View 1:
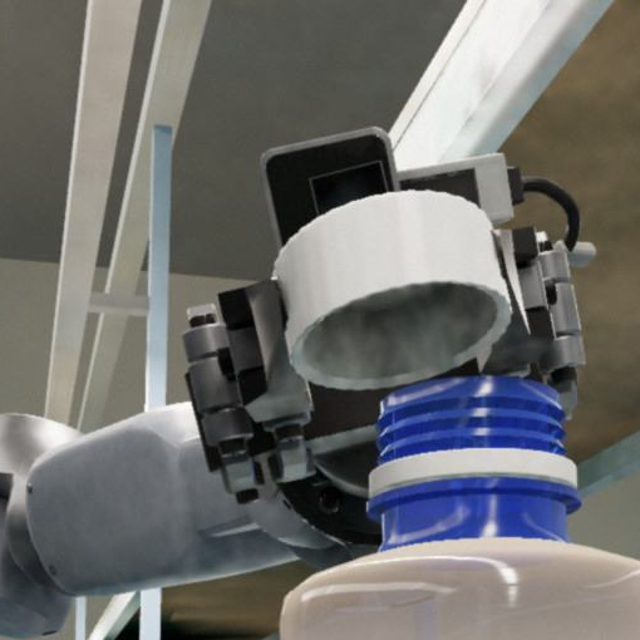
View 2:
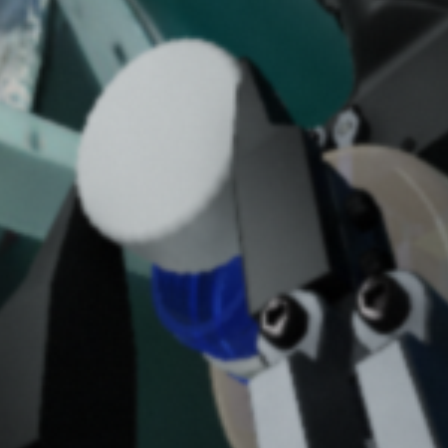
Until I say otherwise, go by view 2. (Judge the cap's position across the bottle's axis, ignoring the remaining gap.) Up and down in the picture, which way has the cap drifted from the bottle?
Up
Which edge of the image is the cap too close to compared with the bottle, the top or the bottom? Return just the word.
top
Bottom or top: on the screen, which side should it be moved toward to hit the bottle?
bottom
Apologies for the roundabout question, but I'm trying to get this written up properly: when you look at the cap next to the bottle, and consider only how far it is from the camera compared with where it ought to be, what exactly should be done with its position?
Move it farther from the camera
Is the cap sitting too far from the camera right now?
No
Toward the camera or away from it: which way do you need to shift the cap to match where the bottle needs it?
Away
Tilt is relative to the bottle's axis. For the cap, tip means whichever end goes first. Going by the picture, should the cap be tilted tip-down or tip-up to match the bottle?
tip-up
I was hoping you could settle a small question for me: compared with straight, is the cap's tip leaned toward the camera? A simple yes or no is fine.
No
